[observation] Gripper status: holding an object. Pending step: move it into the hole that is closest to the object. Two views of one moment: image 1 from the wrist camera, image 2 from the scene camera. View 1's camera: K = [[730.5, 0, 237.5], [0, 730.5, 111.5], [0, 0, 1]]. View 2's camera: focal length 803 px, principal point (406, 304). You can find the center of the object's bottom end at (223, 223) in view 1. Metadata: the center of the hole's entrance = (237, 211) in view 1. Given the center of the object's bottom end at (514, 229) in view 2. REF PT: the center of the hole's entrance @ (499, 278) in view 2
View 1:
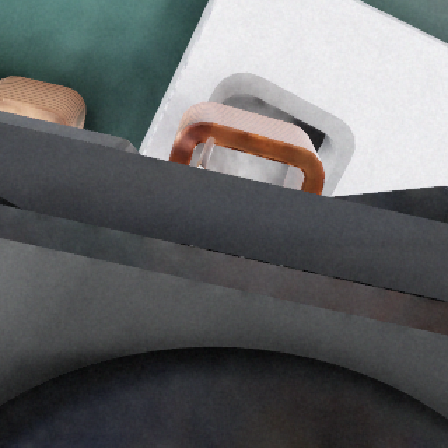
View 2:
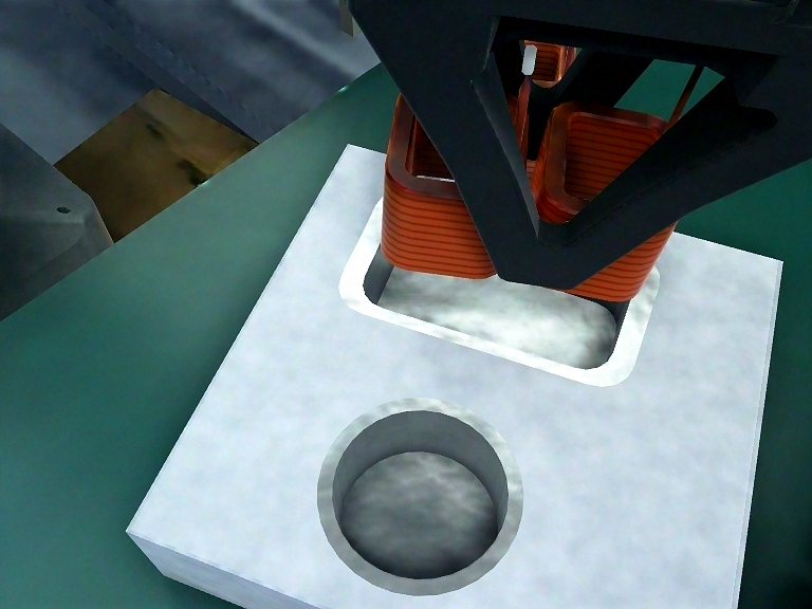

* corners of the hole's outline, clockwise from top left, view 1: (226, 84), (348, 140), (246, 328), (130, 280)
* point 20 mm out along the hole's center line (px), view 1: (239, 249)
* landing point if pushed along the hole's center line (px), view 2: (508, 265)
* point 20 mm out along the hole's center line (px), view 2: (509, 217)

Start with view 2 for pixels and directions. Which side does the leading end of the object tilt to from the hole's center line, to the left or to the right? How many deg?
4° left

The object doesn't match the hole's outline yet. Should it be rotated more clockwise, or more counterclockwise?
It should be rotated more clockwise.
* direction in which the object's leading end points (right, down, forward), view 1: [-0.02, -0.20, 0.98]
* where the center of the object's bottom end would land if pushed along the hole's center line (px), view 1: (223, 202)

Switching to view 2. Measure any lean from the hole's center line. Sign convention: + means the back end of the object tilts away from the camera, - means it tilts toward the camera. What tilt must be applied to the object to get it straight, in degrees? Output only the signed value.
-2

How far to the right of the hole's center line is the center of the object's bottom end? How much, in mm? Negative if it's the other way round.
1.3
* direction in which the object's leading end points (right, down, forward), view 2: [-0.07, 0.58, 0.81]

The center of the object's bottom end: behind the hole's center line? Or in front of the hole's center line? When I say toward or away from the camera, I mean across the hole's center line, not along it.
behind

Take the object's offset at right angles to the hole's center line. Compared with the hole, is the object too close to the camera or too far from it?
Too far

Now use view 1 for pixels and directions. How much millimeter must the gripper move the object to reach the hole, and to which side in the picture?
3.2 mm to the right
